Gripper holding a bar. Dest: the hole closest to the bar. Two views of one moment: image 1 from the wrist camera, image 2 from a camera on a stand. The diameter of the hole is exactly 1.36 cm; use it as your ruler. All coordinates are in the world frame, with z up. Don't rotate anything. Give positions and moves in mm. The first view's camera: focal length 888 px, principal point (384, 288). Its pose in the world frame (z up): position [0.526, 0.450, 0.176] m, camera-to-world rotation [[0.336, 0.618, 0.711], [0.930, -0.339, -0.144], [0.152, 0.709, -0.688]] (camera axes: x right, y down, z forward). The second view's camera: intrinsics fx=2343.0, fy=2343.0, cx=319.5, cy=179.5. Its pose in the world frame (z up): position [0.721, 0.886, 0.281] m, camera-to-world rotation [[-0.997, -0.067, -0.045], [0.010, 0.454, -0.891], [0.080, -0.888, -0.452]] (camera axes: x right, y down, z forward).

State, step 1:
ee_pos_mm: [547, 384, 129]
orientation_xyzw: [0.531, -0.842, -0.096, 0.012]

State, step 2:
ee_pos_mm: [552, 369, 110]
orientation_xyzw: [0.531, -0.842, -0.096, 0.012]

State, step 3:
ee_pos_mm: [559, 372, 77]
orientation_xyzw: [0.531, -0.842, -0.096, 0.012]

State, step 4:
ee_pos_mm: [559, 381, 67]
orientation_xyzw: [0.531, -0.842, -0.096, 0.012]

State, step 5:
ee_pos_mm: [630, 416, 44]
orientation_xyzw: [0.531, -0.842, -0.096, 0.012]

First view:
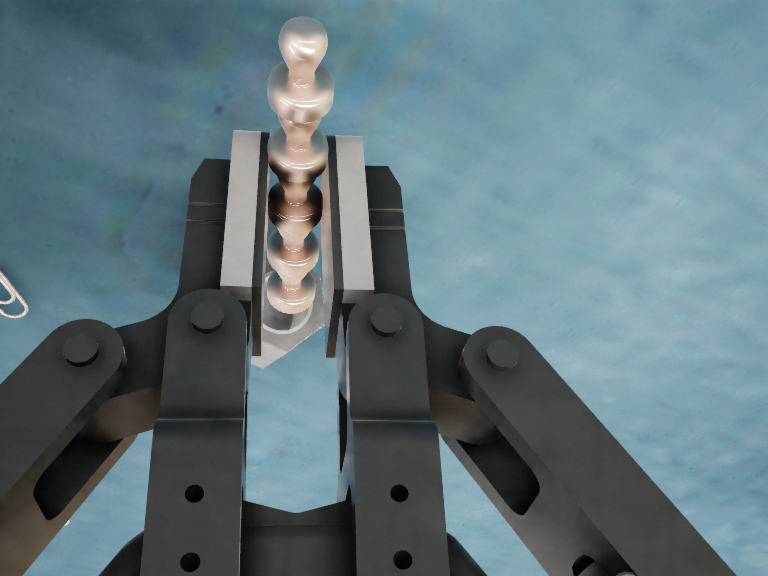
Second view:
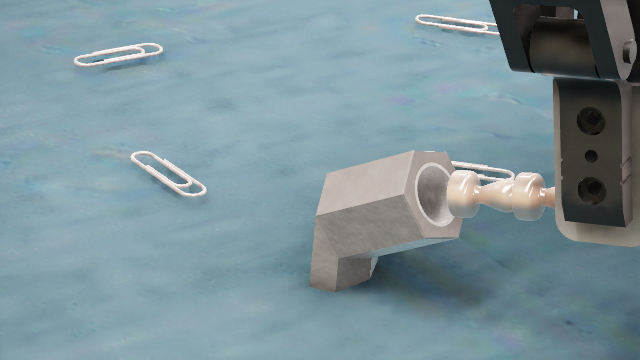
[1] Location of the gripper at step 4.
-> [559, 381, 67]
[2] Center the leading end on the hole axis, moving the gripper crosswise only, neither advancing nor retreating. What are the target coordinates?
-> [630, 415, 45]
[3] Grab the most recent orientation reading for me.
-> [0.531, -0.842, -0.096, 0.012]
